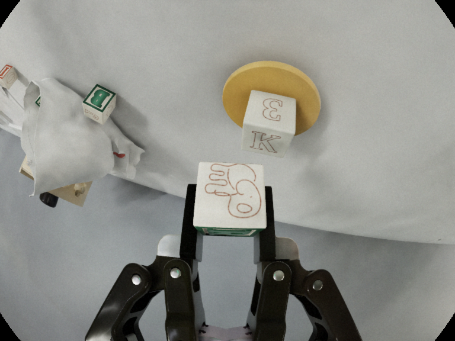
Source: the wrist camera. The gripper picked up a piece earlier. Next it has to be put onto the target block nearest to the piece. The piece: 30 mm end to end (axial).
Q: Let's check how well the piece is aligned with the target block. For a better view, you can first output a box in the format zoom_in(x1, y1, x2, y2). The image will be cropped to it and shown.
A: zoom_in(180, 60, 390, 270)
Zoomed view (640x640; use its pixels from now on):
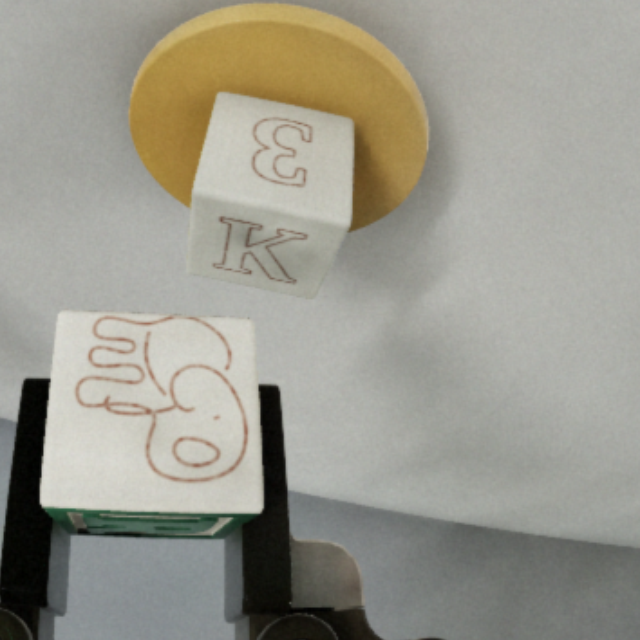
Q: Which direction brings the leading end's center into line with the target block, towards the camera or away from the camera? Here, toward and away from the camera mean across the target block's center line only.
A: away
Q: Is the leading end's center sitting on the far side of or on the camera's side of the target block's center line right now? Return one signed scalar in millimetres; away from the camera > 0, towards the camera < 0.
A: -4.1
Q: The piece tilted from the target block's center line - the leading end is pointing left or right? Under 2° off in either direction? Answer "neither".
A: left
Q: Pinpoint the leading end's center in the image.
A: (152, 353)
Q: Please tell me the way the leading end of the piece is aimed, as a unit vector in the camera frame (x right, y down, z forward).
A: [0.03, -0.89, 0.46]
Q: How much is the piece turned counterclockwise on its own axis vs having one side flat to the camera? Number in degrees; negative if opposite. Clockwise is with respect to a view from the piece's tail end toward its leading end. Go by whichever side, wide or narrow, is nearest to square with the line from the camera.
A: -2
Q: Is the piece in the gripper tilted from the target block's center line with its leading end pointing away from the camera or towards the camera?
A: away
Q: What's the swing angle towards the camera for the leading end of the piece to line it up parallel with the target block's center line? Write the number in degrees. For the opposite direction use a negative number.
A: 3
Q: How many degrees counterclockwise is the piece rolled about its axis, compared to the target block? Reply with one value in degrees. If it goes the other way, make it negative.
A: -3
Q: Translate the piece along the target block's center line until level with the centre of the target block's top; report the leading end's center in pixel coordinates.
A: (185, 224)
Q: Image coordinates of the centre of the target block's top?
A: (260, 252)
